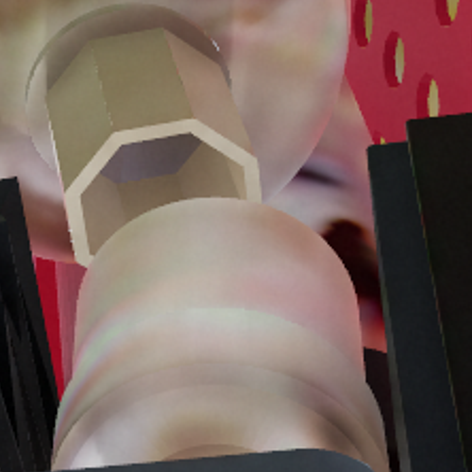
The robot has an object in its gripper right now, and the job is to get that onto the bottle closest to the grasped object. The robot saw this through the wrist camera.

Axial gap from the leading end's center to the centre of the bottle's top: 25.6 mm
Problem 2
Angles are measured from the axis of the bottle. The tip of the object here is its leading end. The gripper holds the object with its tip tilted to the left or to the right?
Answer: The tip is tilted to the right.
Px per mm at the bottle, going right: 10.4
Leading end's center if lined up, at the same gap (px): (209, 358)
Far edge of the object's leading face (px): (249, 433)
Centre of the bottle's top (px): (166, 212)
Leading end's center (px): (216, 320)
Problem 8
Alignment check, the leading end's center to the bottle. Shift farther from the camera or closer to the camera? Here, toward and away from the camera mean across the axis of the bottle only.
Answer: Farther
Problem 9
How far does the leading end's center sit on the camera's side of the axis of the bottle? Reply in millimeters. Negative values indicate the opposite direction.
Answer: 3.5
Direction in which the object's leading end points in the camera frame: [0.10, -0.49, 0.86]
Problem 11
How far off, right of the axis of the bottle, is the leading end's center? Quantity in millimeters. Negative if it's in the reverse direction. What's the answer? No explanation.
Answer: 1.5
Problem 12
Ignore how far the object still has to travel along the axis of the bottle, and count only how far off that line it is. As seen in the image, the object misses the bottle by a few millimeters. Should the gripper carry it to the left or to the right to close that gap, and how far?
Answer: To the left, 1.5 mm
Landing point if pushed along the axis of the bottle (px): (172, 177)
